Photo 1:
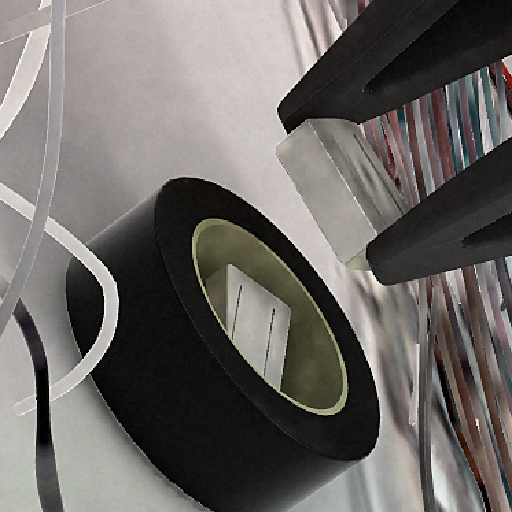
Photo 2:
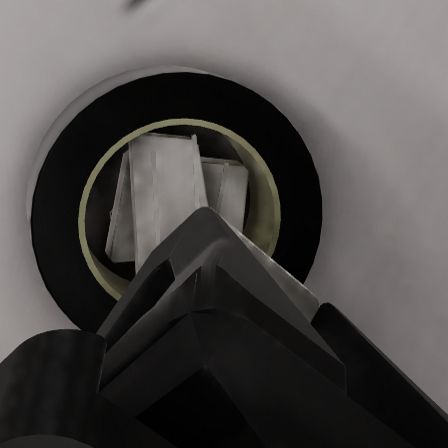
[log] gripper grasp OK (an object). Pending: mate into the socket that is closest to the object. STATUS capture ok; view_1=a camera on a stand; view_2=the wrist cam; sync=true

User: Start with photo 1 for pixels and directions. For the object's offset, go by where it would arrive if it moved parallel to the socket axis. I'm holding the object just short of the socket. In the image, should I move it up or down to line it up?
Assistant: down
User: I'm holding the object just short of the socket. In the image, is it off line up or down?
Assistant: up
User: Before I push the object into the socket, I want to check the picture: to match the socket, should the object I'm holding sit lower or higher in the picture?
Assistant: lower
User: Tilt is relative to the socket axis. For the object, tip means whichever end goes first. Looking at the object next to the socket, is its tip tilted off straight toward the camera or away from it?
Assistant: Its tip is tilted off toward the camera.
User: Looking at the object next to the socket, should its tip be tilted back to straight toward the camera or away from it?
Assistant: Its tip should be tilted back away from the camera.
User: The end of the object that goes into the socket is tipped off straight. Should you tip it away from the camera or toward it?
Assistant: away
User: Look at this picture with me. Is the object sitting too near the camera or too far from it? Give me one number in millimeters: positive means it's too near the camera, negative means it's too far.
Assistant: -8.2 mm
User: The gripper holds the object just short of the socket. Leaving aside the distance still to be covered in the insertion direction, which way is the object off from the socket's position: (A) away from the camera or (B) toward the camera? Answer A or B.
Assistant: A
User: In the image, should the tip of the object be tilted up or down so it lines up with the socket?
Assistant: up
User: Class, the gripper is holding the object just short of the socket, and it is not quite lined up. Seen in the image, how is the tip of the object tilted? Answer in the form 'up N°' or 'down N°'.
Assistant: down 2.6°
